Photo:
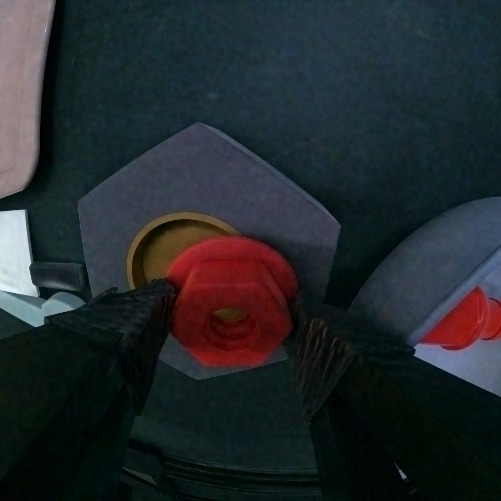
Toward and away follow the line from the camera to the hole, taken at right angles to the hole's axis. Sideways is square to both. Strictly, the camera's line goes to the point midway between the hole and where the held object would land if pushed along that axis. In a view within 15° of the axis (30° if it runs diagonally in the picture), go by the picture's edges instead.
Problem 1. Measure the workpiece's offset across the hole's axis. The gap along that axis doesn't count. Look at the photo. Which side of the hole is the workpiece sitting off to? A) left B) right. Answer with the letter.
B
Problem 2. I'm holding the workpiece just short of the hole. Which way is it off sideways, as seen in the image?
Right.
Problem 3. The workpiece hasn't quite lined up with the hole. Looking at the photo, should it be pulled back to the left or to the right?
It should be pulled back to the left.
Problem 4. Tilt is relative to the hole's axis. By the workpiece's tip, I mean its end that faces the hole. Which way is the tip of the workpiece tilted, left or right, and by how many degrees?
Left, 8 degrees
